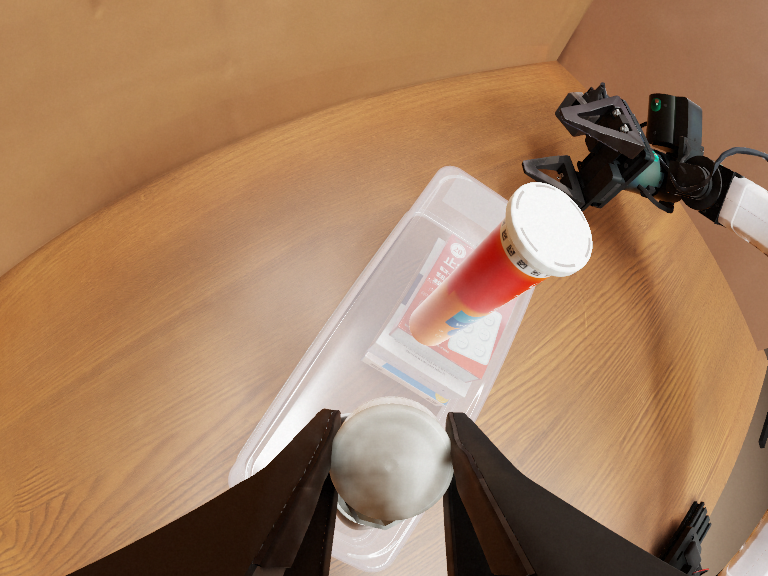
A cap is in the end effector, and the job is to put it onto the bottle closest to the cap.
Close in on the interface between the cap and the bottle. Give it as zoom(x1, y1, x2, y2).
zoom(230, 250, 540, 560)
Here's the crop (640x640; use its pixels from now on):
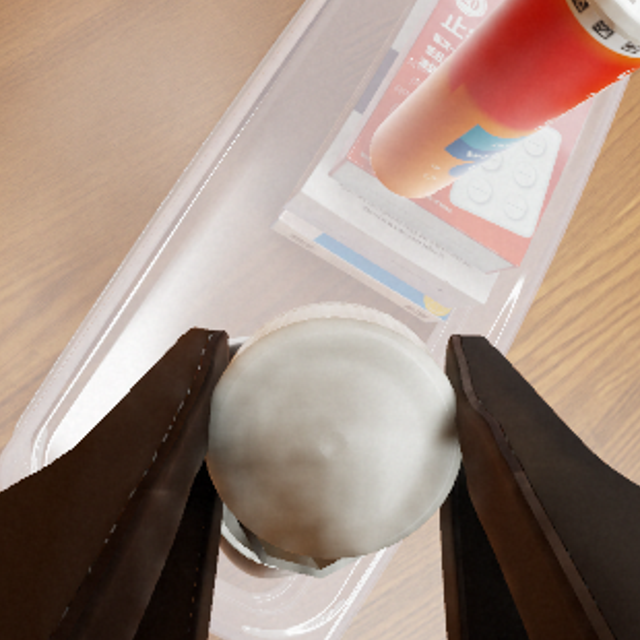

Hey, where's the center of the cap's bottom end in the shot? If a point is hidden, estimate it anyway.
(333, 414)

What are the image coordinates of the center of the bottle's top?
(315, 502)

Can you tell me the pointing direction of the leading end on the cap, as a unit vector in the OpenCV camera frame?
[0.02, 0.21, 0.98]

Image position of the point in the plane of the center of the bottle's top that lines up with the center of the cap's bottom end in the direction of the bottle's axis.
(313, 406)

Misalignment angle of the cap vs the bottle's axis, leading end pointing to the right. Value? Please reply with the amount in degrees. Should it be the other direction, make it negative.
13

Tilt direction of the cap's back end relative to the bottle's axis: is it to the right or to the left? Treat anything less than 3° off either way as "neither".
Left

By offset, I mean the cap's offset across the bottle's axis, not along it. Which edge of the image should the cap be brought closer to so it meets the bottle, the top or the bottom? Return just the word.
bottom

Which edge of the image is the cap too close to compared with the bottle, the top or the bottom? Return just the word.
top

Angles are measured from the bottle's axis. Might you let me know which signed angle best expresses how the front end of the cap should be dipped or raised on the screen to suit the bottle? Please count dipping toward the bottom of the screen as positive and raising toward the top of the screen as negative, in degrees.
+8°

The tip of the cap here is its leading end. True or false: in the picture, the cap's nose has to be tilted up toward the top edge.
False
